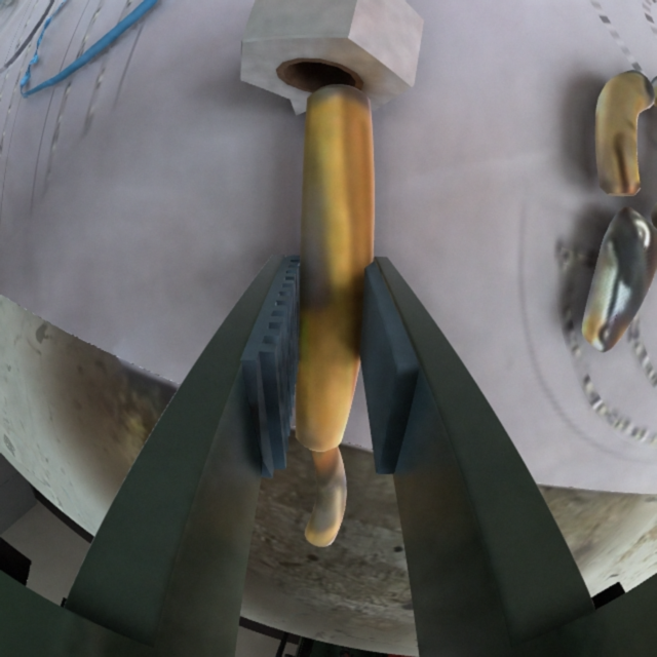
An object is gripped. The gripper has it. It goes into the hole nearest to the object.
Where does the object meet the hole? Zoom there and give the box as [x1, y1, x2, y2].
[140, 10, 470, 340]
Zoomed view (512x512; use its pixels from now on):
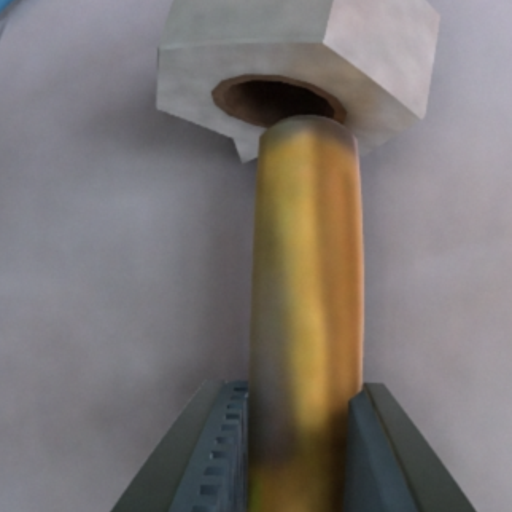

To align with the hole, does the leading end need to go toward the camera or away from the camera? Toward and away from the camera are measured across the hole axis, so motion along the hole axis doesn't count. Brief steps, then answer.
Leading end at [310, 127], hole at [278, 106]
Gap along the axis ≈ 1.0 mm
Pushed straight in, it lands at [311, 122]
Its miss has a component of 10.4 px away from the camera
Scale that way ≈ 2.43 px/mm
Offset = 10.4 / 2.43 = 4.3 mm
=> Toward

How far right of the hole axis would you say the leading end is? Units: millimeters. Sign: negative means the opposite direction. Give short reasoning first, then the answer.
Leading end at [310, 127], hole at [278, 106]
Gap along the axis ≈ 1.0 mm
Pushed straight in, it lands at [311, 122]
Its miss has a component of 35.5 px right
Scale that way ≈ 6.31 px/mm
Offset = 35.5 / 6.31 = 5.6 mm
=> 5.6

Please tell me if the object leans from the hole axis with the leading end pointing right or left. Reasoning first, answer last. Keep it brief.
Leading end at [310, 127]
50 mm back along its center line: [294, 424]
If it were straight, that would be at [254, 419]
The difference has a component of 39.1 px right
At about 6.15 px/mm, that's 39.1 / 6.15 = 6.4 mm
Its tail end leans asin(6.4 / 50) = 7° that way, so its leading end points left
=> Left

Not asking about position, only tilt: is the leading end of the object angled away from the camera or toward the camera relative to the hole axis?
Away

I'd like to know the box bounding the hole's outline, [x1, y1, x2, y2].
[223, 80, 333, 128]

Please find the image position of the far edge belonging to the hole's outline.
[276, 126]

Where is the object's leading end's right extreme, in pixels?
[351, 132]

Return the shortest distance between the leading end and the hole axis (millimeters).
7.1
